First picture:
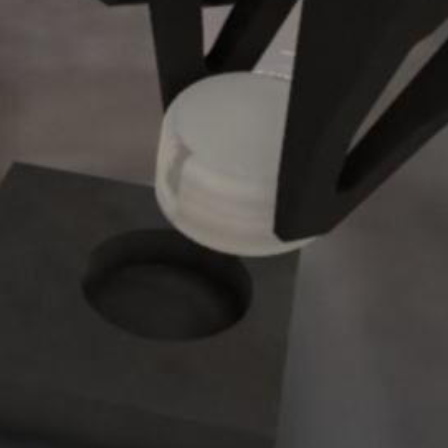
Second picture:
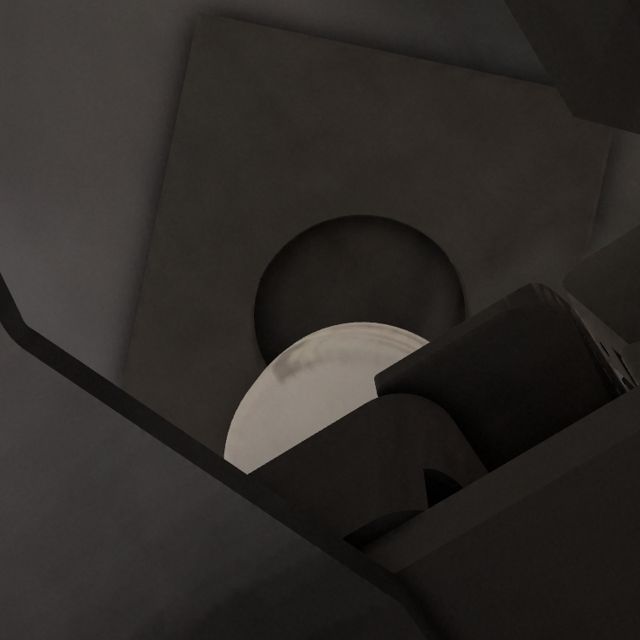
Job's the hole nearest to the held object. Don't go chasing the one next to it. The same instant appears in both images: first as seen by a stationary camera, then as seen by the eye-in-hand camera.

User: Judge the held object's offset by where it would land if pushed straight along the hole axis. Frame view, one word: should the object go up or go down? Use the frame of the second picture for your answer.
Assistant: up

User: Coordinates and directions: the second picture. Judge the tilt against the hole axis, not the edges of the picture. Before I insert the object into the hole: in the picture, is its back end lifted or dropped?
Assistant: Lifted

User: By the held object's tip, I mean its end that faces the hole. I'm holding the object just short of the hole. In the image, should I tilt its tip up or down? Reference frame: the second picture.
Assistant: Up

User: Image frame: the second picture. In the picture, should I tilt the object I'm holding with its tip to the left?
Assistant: Yes

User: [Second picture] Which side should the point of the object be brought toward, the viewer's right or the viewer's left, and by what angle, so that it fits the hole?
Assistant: The viewer's left, 9°
